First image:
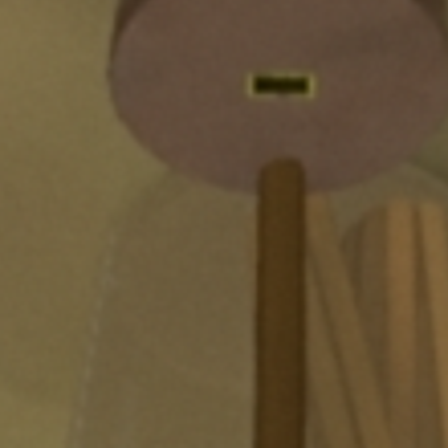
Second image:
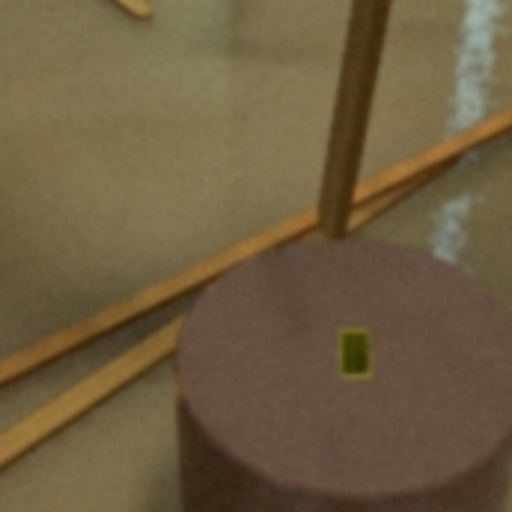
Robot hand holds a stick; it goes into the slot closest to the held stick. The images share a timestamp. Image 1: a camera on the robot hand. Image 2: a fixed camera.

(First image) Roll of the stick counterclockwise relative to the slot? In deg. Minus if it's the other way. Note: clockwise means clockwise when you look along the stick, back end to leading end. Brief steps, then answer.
Across its leading end, its midline runs from (262, 165) to (303, 156)
Matched to the slot, that would run from (261, 160) to (304, 161)
So it's rolled about 21° counterclockwise
Answer: 21
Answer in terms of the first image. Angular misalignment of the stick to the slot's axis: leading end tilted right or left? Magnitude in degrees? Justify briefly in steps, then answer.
Leading end at (282, 160)
30 mm back along its center line: (280, 388)
If it were straight, that would be at (280, 372)
The difference has a component of 0.7 px right
At about 10.25 px/mm, that's 0.7 / 10.25 = 0.1 mm
Its back end leans asin(0.1 / 30) = 0° that way
Answer: 0 degrees
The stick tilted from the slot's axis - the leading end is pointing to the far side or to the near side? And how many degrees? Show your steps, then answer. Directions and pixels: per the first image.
If it were straight, the stick would be seen about 44° from end-on
It's seen about 50° from end-on
Its back end leans 50 - 44 = 6° to the far side, so its leading end points to the near side
Answer: Near side, 6 degrees
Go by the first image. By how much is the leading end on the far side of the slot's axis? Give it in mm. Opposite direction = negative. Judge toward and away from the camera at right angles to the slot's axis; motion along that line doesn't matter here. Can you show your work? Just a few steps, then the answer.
The first image: leading end at (282, 160), slot at (281, 85)
The second image: leading end at (329, 234), slot at (354, 352)
Let g be the gap along the axis, d the offset away from the first image's camera, and s the offset to the right in the first image
s ≈ 0.3 mm
In the first image it looks 8.6 mm out along the axis: 0.66 g + 0.75 d = 8.6
In the second image it looks -3.7 mm across the axis (right is positive): 0.99 d - 0.11 s = -3.7
Solving: g = 17.2 mm, d = -3.7 mm
Answer: -3.7
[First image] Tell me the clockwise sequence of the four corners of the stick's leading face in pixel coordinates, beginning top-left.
(260, 161), (301, 153), (305, 160), (264, 168)
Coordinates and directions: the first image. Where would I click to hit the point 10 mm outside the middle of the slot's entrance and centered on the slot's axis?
(280, 140)
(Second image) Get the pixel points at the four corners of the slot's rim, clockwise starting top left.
(340, 330), (367, 331), (369, 374), (341, 374)
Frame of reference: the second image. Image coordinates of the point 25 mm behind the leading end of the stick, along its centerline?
(366, 29)
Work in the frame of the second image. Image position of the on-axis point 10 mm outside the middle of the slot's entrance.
(360, 287)
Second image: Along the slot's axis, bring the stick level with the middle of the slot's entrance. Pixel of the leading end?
(322, 350)
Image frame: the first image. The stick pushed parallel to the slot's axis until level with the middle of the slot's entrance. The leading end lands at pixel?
(284, 62)
